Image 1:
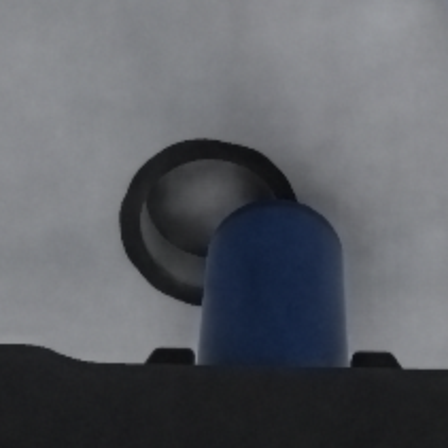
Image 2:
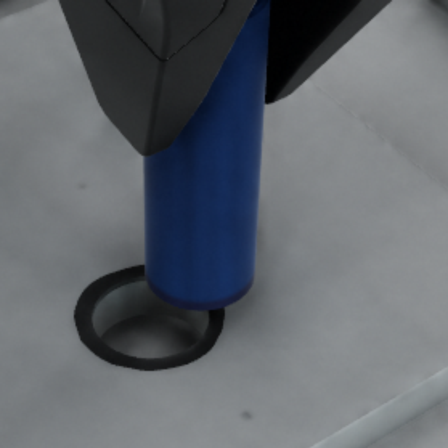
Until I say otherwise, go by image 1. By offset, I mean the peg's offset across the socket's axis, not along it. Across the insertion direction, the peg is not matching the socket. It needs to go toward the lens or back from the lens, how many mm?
Toward the lens, 1.3 mm.
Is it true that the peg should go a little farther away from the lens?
No
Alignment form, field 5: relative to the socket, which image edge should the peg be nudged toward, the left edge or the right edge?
Left edge
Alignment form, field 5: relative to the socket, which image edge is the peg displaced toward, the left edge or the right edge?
Right edge
